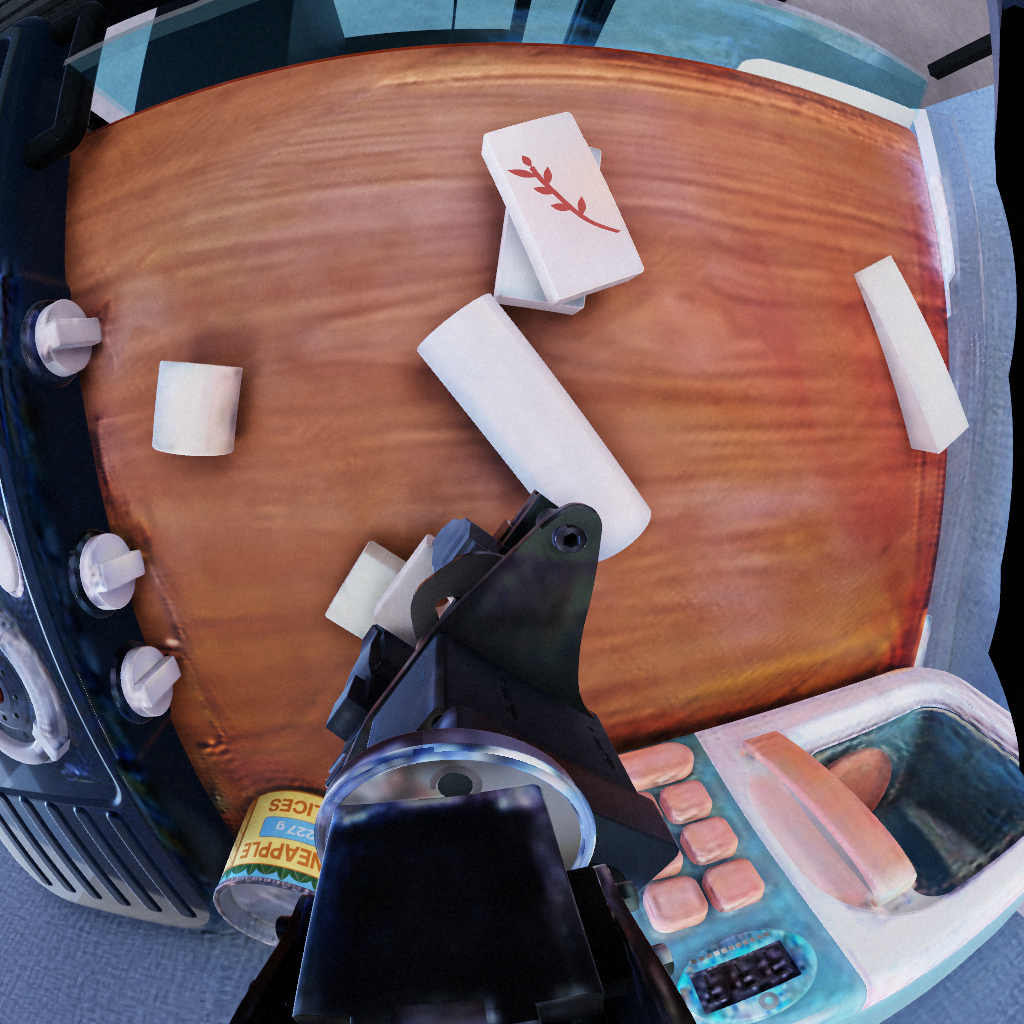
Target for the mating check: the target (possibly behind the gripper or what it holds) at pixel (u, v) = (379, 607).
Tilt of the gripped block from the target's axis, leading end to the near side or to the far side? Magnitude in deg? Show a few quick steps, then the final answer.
If it were straight, the gripped block would be seen about 22° from end-on
It's seen about 19° from end-on
Its back end leans 22 - 19 = 3° to the near side, so its leading end points to the far side
Answer: far side, 3 degrees
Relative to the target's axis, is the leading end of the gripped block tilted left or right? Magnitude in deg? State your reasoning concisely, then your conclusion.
Leading end at (437, 593)
10 mm back along its center line: (436, 603)
If it were straight, that would be at (436, 605)
The difference has a component of 0.4 px right
At about 3.11 px/mm, that's 0.4 / 3.11 = 0.1 mm
Its back end leans asin(0.1 / 10) = 1° that way, so its leading end points left
Answer: left, 1 degree
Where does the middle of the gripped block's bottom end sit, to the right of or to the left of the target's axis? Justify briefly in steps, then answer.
Leading end at (437, 593), target at (379, 607)
Gap along the axis ≈ 2.2 mm
Pushed straight on, it lands at (437, 591)
Its miss has a component of 53.2 px right
Scale that way ≈ 2.89 px/mm
Offset = 53.2 / 2.89 = 18.4 mm
Answer: right
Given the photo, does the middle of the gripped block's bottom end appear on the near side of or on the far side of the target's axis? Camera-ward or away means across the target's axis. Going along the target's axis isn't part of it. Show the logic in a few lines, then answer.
Leading end at (437, 593), target at (379, 607)
Gap along the axis ≈ 2.2 mm
Pushed straight on, it lands at (437, 591)
Its miss has a component of 28.7 px to the near side
Scale that way ≈ 2.65 px/mm
Offset = 28.7 / 2.65 = 10.8 mm
Answer: near side
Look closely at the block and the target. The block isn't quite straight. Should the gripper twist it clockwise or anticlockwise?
anticlockwise
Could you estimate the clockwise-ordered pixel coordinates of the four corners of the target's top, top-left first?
(363, 550), (438, 597), (395, 659), (323, 616)
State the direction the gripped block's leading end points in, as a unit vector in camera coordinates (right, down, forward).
[-0.13, -0.18, 0.98]
